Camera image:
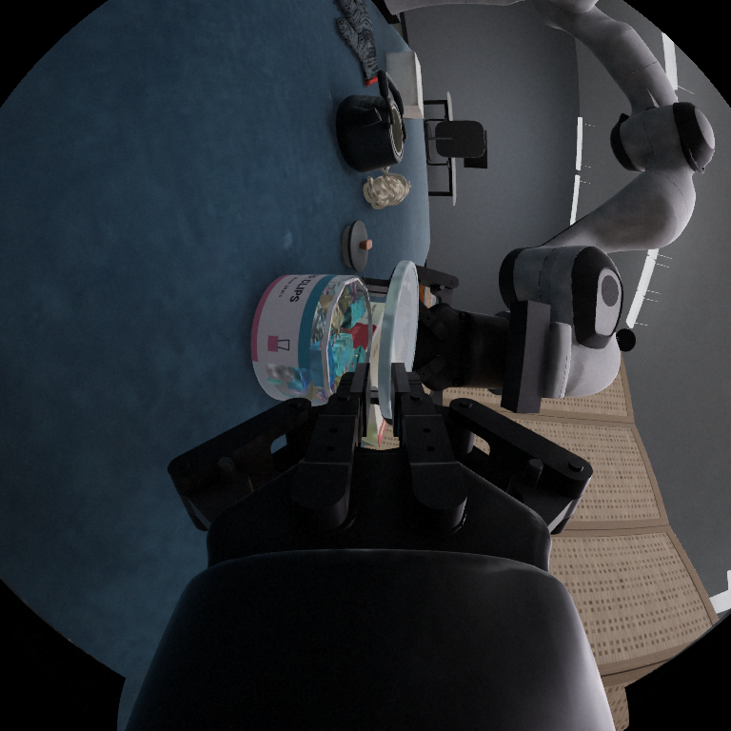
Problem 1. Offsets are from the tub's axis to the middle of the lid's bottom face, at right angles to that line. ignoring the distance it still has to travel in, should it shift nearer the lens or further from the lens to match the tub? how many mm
further from the lens, 10.8 mm
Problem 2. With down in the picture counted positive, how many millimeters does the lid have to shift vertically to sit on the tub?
5.9 mm
